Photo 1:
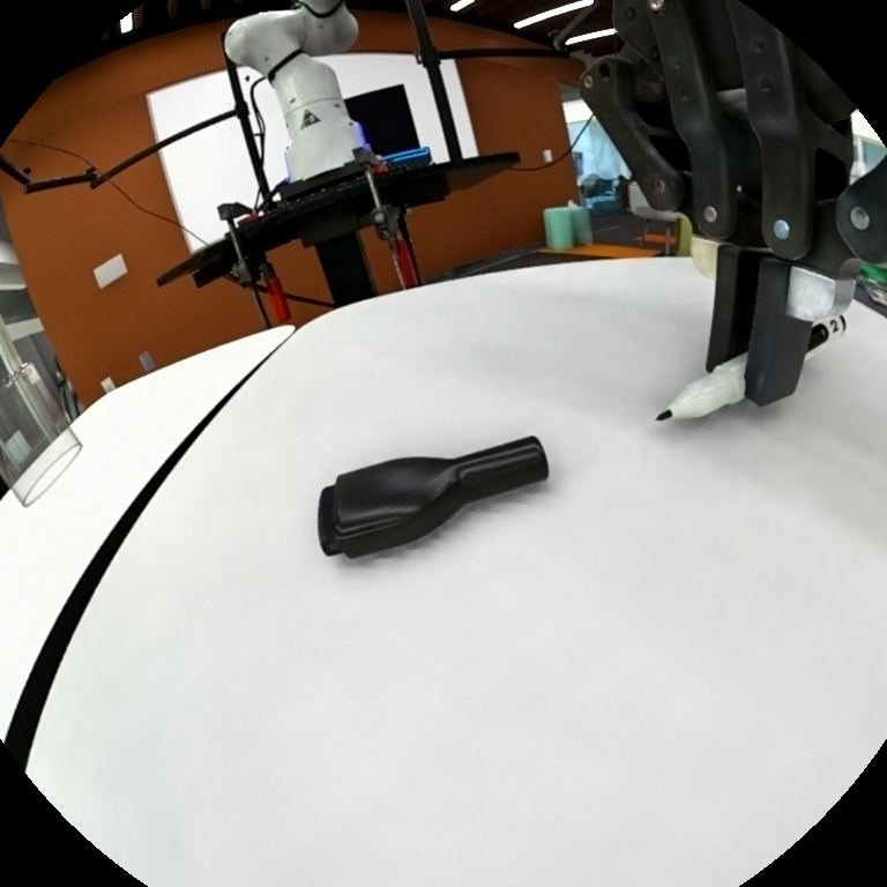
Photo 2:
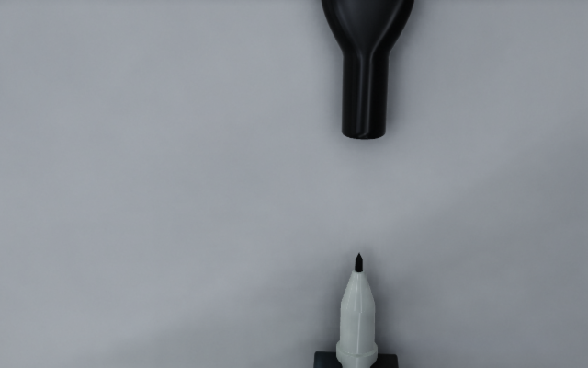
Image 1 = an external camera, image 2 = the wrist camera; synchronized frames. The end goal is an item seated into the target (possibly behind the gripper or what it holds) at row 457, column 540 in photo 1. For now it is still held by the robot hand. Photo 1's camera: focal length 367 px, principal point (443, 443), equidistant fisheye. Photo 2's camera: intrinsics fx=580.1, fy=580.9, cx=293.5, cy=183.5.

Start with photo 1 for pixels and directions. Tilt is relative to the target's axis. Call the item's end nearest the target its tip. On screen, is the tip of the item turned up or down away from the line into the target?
down

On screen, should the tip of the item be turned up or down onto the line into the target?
up

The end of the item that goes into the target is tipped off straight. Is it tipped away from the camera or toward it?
away
